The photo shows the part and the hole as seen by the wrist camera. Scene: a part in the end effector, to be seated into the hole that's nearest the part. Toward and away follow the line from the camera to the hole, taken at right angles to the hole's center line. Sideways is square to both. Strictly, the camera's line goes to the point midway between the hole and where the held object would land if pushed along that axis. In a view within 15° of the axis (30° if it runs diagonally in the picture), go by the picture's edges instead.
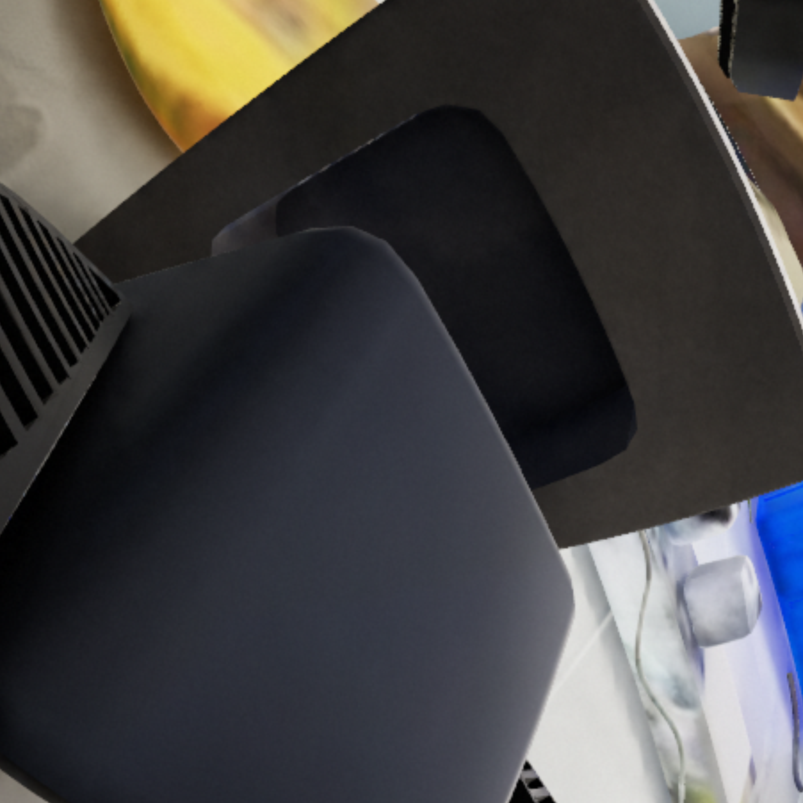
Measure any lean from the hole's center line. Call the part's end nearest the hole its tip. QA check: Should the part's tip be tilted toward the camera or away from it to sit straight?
The tip should be tilted 14° away from the camera.
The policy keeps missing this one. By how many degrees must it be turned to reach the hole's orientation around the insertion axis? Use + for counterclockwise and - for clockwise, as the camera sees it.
7°
